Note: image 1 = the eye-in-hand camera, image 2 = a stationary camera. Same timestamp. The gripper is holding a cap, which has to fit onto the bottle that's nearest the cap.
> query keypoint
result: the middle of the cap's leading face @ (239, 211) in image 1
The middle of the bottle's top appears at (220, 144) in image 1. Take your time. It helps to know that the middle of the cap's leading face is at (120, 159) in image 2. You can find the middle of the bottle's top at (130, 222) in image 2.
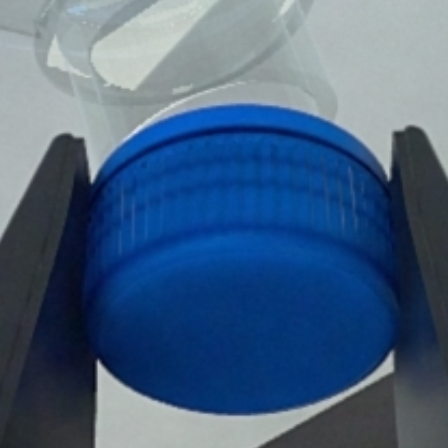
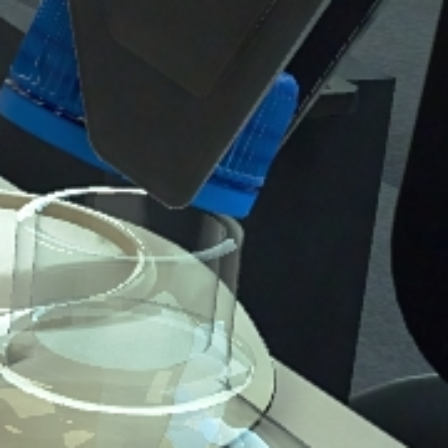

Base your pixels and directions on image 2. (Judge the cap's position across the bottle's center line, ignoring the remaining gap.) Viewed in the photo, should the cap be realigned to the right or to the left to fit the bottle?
Right

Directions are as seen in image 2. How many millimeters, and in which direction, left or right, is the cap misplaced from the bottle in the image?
1.8 mm, left

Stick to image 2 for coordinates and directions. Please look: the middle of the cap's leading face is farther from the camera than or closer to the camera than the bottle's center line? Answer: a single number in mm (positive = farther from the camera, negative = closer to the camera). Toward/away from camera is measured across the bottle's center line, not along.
0.6

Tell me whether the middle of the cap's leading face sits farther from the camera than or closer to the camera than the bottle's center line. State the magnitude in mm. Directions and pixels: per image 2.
farther, 0.6 mm

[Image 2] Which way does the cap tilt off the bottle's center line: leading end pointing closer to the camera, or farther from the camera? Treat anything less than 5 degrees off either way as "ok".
closer

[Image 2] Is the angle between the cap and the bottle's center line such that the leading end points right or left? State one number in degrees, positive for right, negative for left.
-19
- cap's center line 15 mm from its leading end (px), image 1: (244, 328)
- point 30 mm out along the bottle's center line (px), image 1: (311, 405)
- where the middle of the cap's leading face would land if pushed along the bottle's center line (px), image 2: (115, 219)
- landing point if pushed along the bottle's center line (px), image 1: (219, 152)

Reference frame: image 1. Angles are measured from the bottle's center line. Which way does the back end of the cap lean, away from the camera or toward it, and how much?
Toward the camera, 18 degrees.
